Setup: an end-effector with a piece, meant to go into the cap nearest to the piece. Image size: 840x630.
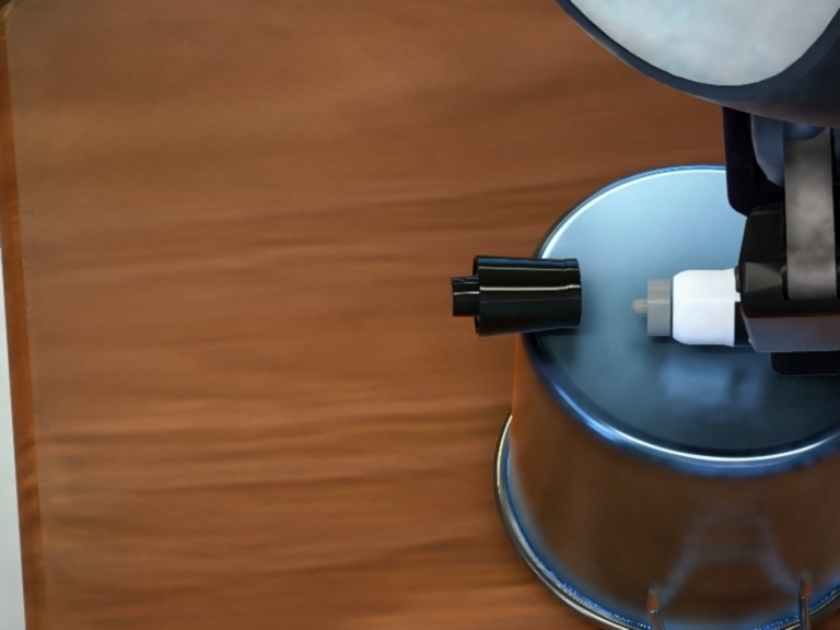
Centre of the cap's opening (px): (577, 292)
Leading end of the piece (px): (631, 307)
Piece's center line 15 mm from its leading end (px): (698, 307)
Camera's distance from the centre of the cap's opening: 74.3 cm
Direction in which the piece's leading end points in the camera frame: [-1.00, 0.00, 0.08]

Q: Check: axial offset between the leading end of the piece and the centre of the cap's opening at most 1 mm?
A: No
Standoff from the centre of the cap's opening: 12 mm
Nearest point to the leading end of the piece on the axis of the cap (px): (629, 291)

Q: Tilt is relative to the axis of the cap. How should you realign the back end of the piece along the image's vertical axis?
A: Tilt it up

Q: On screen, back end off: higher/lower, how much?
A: Lower, 2°

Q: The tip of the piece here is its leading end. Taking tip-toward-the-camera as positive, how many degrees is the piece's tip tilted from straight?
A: -9 degrees

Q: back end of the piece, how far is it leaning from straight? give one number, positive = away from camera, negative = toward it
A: -9°

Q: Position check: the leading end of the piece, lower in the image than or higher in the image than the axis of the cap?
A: Lower

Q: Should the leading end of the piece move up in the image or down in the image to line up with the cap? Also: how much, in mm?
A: Up, 4 mm
